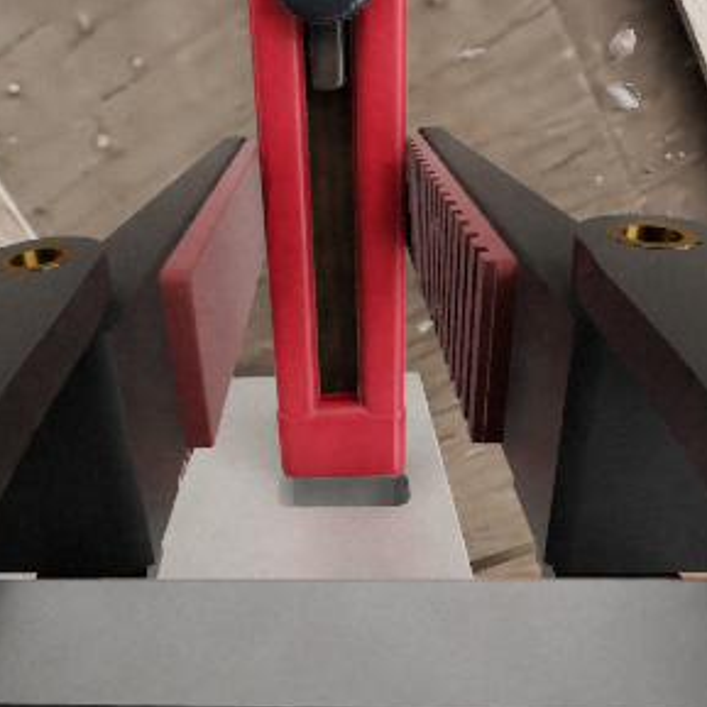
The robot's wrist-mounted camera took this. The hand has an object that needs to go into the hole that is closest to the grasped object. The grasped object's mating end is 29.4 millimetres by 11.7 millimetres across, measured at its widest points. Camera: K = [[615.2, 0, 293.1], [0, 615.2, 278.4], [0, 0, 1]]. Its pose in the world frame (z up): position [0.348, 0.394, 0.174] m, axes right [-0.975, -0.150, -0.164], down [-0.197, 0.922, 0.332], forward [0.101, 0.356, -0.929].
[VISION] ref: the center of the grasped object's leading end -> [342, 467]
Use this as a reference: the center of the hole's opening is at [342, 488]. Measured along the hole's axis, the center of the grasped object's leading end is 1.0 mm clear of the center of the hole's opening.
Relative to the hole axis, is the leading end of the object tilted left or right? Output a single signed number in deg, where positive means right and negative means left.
-1
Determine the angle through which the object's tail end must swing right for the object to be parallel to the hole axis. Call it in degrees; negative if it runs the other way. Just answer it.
-1
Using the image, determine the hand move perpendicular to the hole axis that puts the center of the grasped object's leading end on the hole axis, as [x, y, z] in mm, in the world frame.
[-0.5, -0.1, 6.2]
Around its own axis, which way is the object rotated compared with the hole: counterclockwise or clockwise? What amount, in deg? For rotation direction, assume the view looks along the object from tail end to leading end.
Counterclockwise, 1 deg
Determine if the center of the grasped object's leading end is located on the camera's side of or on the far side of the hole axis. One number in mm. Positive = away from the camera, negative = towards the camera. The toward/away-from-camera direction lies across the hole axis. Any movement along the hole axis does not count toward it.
6.3
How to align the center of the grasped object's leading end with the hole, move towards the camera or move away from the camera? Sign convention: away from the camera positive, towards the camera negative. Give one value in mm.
-6.3
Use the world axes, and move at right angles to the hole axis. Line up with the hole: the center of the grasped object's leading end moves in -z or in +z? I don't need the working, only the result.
+z
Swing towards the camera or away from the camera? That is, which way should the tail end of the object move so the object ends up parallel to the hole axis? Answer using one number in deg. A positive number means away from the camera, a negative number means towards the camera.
1
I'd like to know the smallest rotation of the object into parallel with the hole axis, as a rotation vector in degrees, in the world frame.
[1, 0, 1]
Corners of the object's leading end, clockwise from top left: [285, 455], [399, 453], [405, 480], [282, 483]
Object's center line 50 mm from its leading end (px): [335, 271]
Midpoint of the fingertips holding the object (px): [333, 192]
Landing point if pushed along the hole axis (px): [342, 471]
